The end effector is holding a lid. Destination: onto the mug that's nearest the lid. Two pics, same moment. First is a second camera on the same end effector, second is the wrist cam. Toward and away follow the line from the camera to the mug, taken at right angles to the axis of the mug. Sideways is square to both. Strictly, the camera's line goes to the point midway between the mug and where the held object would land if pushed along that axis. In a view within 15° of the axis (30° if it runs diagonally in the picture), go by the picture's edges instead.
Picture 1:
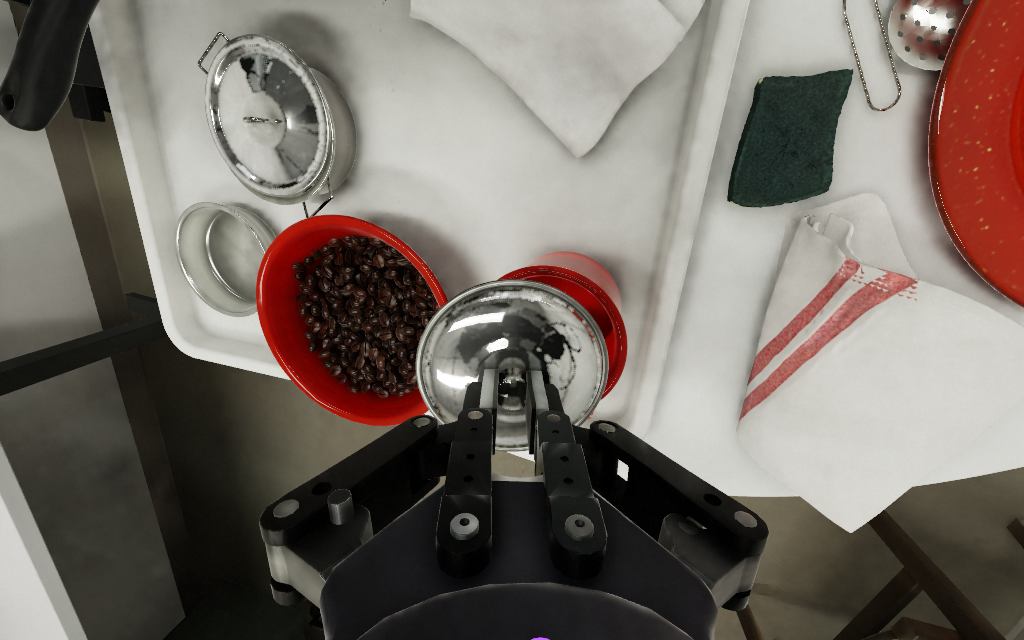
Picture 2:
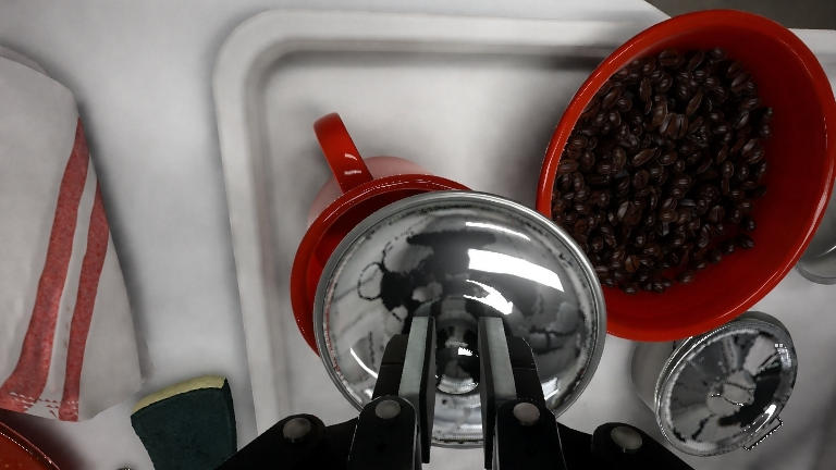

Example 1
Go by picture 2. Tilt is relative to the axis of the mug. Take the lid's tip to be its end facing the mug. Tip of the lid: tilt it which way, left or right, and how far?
15° to the left
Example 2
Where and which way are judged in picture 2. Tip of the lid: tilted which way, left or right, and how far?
15° to the right
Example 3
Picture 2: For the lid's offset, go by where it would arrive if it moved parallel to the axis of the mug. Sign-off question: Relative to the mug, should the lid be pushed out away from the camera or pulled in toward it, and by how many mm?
In toward the camera, 3.8 mm
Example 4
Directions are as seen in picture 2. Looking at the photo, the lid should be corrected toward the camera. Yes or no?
Yes
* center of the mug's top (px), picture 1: (543, 347)
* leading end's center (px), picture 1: (512, 370)
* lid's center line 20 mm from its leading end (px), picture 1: (513, 391)
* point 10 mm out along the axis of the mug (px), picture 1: (540, 354)
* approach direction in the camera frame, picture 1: [0.27, -0.33, 0.90]
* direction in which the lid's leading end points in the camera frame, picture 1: [-0.01, -0.35, 0.94]
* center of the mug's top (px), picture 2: (410, 288)
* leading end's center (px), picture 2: (455, 328)
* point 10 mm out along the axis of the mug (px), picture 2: (415, 299)
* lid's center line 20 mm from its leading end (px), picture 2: (455, 364)
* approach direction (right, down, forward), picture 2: [-0.20, -0.31, 0.93]
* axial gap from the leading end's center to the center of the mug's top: 34.0 mm
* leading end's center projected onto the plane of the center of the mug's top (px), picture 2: (432, 287)
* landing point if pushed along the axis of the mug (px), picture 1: (528, 344)
